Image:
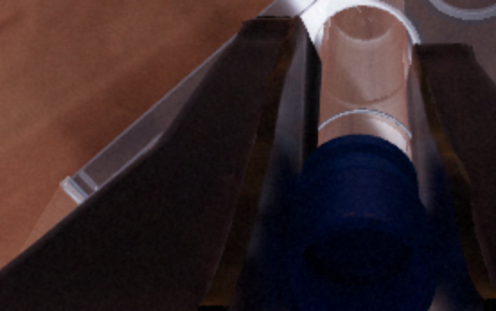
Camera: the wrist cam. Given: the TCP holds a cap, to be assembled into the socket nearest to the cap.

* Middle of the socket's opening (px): (361, 166)
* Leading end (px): (358, 177)
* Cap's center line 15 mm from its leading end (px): (357, 272)
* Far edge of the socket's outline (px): (359, 220)
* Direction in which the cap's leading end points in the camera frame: [-0.03, -0.43, 0.90]
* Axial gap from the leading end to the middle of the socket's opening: 0.0116 m
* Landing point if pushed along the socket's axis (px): (360, 137)
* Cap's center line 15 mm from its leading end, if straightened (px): (355, 240)
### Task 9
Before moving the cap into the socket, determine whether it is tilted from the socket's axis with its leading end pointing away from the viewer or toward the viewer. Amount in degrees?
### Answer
Toward, 12°
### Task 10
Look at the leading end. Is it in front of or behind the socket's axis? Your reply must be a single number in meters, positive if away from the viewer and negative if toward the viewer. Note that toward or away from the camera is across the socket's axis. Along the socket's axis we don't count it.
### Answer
-0.0031
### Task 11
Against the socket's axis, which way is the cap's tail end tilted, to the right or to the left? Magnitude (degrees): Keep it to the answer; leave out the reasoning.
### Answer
Right, 1°
